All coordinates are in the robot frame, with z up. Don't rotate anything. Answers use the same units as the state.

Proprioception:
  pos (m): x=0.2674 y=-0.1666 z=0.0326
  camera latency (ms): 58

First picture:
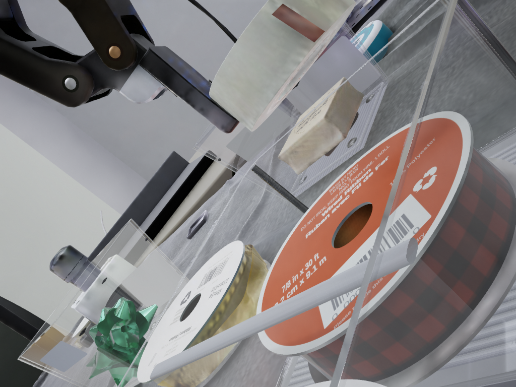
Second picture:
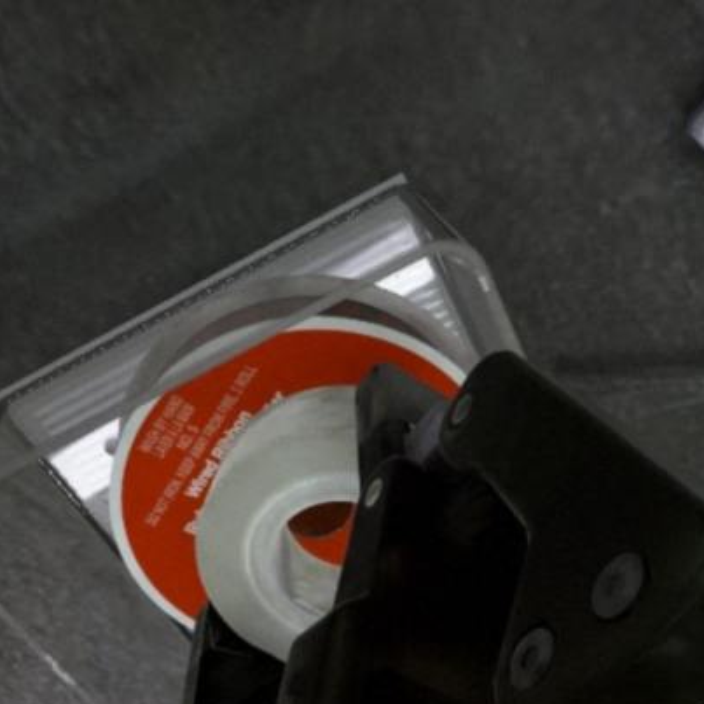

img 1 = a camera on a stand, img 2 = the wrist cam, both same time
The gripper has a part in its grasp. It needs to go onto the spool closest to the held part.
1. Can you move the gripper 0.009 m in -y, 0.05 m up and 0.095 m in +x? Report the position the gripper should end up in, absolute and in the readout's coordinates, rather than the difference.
x=0.3624 y=-0.1756 z=0.0826
